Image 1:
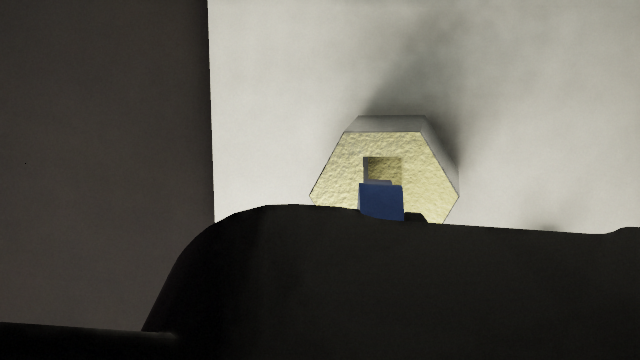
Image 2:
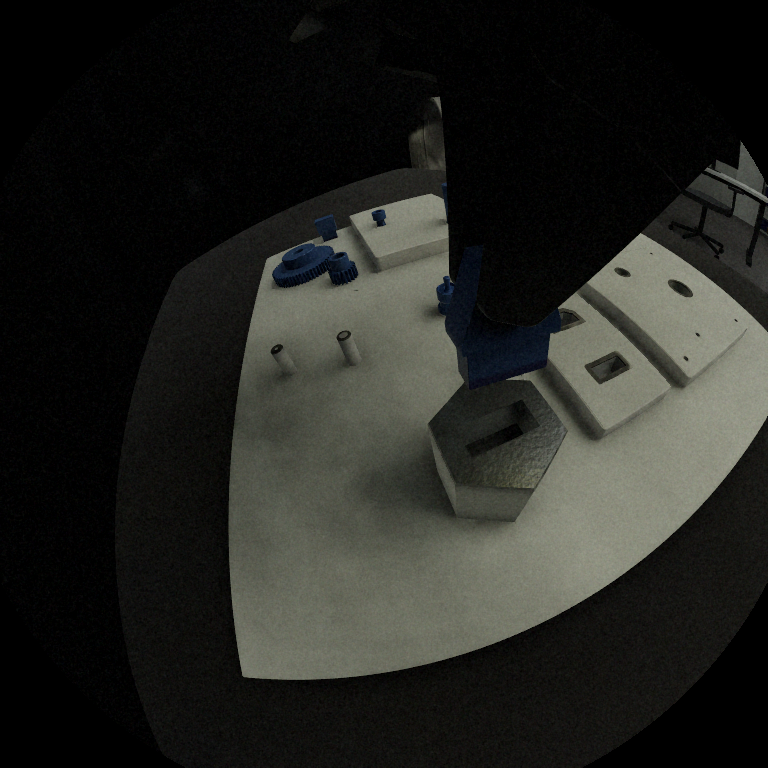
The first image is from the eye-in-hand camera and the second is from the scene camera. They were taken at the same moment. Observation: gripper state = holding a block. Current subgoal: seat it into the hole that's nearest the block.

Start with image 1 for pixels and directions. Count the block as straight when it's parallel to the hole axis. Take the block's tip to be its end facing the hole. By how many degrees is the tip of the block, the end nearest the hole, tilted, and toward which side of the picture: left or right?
9° to the left
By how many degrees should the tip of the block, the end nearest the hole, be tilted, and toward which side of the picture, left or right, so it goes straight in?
9° to the right
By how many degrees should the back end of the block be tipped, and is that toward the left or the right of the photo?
9°, toward the left.
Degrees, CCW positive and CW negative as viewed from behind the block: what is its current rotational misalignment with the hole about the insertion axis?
-5°
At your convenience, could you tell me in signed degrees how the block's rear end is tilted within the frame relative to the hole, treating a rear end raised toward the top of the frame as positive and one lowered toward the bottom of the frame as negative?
-2°
